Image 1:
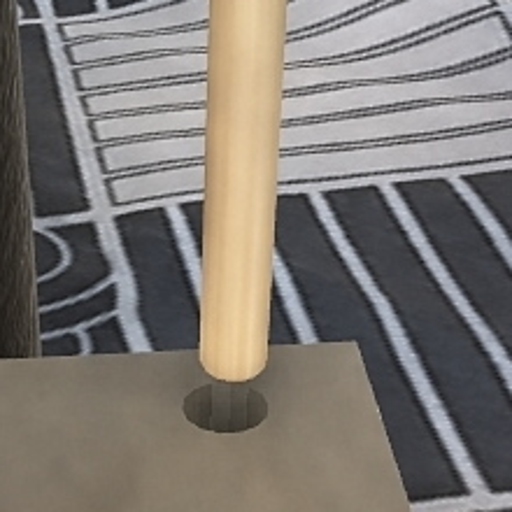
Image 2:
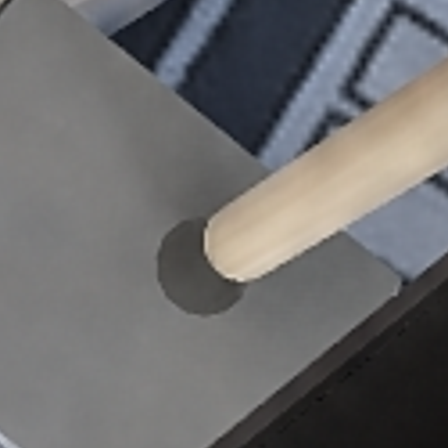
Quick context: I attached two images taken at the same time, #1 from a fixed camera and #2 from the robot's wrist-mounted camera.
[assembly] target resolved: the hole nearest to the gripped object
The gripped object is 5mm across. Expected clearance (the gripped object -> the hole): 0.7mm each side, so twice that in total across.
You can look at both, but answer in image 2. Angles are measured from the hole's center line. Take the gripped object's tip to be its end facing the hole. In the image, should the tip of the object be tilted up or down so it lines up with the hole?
down
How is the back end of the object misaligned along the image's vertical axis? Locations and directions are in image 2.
Tilted down
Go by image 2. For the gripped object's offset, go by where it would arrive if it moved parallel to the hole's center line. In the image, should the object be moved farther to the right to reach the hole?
No
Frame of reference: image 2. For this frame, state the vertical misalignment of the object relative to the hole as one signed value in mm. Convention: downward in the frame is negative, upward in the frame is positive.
+1.1 mm
